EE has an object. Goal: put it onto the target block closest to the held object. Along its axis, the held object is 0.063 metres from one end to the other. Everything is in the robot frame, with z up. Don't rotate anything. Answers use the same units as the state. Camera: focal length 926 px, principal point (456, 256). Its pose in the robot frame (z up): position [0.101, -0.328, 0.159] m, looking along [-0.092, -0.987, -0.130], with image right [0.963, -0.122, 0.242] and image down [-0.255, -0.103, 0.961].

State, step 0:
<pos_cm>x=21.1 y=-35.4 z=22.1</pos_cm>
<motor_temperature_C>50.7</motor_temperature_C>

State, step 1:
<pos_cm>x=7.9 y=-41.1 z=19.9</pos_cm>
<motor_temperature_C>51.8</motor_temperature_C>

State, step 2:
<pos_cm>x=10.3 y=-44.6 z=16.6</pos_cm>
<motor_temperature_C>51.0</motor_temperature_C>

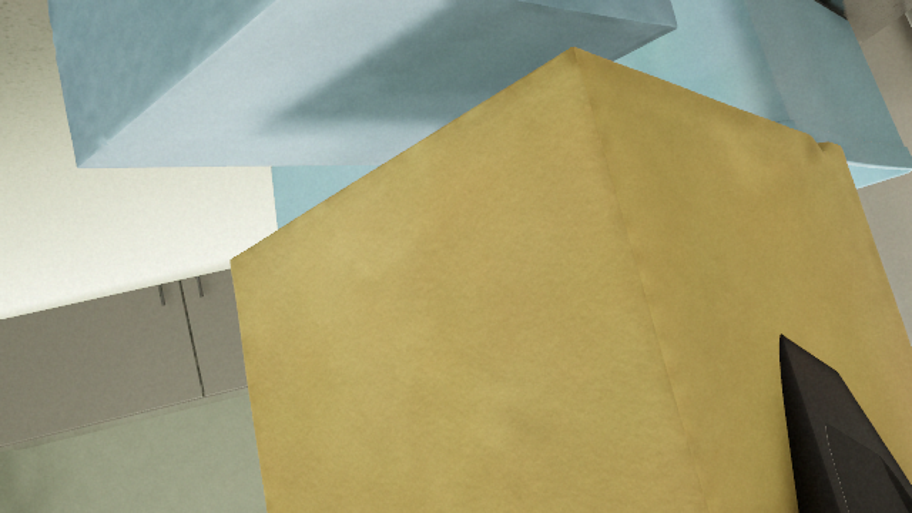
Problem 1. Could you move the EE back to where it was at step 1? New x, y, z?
x=7.9 y=-41.1 z=19.9
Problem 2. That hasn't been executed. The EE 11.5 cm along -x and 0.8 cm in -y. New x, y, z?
x=-1.2 y=-45.4 z=16.6
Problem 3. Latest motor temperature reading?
51.0 C
